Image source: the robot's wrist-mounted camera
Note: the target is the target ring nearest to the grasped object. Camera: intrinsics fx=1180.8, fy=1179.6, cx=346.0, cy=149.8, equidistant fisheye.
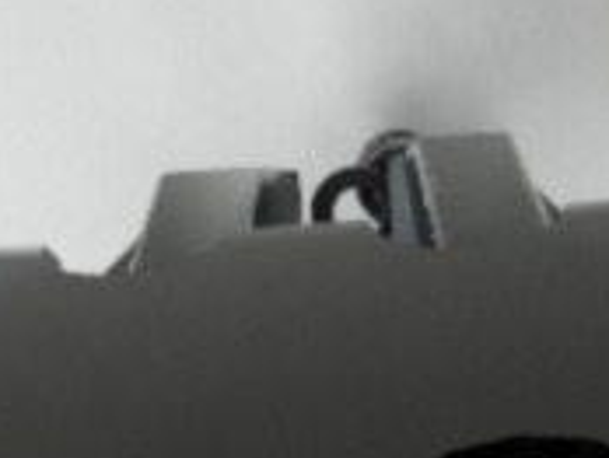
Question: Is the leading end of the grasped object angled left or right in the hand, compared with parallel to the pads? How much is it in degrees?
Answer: Hard to tell from this view: probably between 10° left and 28° right. I'd look again from closer, or from another side.
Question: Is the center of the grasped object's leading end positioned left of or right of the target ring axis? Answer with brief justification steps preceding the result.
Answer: Leading end at (358, 212), target ring at (405, 190)
Gap along the axis ≈ 3.2 mm
Pushed straight on, it lands at (358, 202)
Its miss has a component of 48.0 px left
Scale that way ≈ 9.74 px/mm
Offset = 48.0 / 9.74 = 4.9 mm
Final answer: left
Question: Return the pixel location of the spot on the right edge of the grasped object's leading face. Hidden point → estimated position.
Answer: (405, 208)
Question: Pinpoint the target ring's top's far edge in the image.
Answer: (408, 234)
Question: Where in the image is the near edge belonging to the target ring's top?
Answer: (402, 146)
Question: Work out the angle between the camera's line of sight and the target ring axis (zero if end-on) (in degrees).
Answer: 19°
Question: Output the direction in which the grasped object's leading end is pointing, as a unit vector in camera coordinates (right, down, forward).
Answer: [0.03, 0.00, 1.00]
